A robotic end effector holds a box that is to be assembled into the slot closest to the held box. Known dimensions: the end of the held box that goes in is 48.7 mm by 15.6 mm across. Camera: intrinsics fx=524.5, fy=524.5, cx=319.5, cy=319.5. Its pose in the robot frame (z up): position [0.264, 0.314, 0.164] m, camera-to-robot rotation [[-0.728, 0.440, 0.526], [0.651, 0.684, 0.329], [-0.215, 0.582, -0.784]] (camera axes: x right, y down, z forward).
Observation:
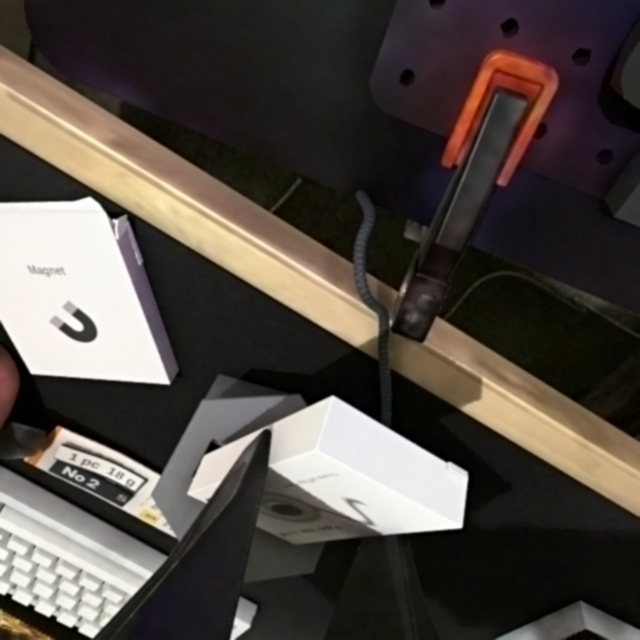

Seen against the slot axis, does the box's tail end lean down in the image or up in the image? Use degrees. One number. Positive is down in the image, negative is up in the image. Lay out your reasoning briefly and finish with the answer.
Leading end at [250, 501]
50 mm back along its center line: [321, 482]
If it were straight, that would be at [271, 510]
The difference has a component of 27.2 px up in the image
At about 3.45 px/mm, that's 27.2 / 3.45 = 7.9 mm
Its tail end leans asin(7.9 / 50) = 9° that way, so its leading end points down in the image
=> -9
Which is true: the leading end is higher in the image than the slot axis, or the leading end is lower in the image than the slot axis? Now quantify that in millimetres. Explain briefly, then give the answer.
Leading end at [250, 501], slot at [257, 484]
Gap along the axis ≈ 7.4 mm
Pushed straight in, it lands at [247, 500]
Its miss has a component of 15.5 px down in the image
Scale that way ≈ 2.62 px/mm
Offset = 15.5 / 2.62 = 5.9 mm
=> lower, 5.9 mm
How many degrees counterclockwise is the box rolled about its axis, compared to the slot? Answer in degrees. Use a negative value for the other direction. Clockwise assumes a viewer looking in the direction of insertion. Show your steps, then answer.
Across its leading end, its midline runs from [242, 521] to [256, 482]
Matched to the slot, that would run from [242, 520] to [257, 482]
So it's rolled about 2° counterclockwise
=> 2
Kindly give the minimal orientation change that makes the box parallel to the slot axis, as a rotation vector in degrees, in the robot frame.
[0, 18, 11]
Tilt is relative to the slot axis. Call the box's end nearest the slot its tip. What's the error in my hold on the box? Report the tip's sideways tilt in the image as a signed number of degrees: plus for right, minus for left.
-19°
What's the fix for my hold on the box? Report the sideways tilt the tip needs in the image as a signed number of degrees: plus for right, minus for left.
19°
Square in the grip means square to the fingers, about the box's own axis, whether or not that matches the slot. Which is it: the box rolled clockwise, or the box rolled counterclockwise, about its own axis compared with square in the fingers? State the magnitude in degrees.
counterclockwise, 2 deg
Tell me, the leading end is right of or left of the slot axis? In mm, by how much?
left, 3.6 mm
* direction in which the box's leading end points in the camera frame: [-0.55, 0.38, 0.75]
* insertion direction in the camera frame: [-0.25, 0.27, 0.93]
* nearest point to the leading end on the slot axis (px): [259, 485]
